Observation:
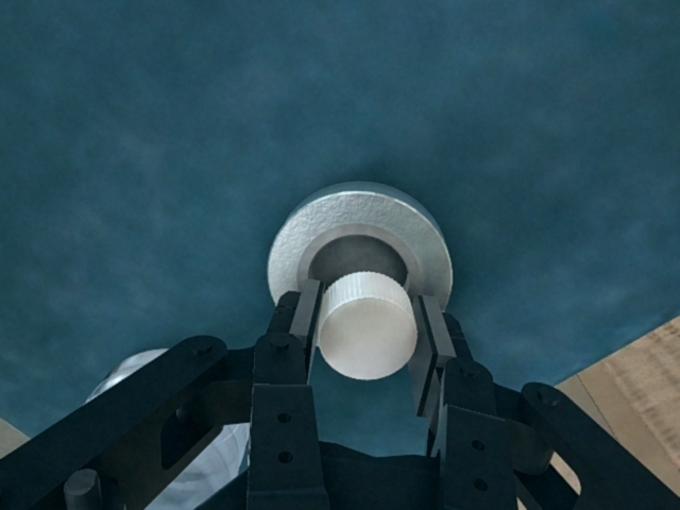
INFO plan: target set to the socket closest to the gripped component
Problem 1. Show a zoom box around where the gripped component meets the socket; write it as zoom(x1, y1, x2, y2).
zoom(220, 160, 450, 390)
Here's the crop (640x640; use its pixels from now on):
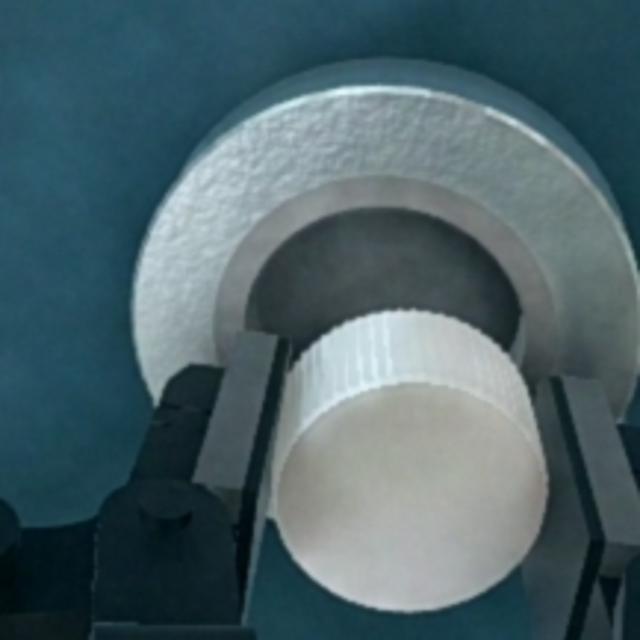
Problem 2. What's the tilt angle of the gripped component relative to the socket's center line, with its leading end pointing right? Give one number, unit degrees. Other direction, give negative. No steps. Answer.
-6
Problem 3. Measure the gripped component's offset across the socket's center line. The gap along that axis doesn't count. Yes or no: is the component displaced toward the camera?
No
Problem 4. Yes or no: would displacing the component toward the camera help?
Yes
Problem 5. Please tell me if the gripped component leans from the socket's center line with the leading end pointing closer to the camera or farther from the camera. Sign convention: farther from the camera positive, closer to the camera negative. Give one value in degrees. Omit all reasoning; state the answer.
2
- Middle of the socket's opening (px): (382, 338)
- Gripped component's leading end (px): (402, 425)
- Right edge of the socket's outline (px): (523, 354)
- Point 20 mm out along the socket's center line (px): (372, 419)
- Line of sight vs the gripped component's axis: 30°
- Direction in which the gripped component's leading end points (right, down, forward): [0.00, -0.38, 0.93]
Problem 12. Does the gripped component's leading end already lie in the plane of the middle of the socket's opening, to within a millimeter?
No
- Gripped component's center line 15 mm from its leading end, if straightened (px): (396, 493)
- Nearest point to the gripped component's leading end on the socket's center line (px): (379, 360)
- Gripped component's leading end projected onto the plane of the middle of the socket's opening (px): (404, 402)
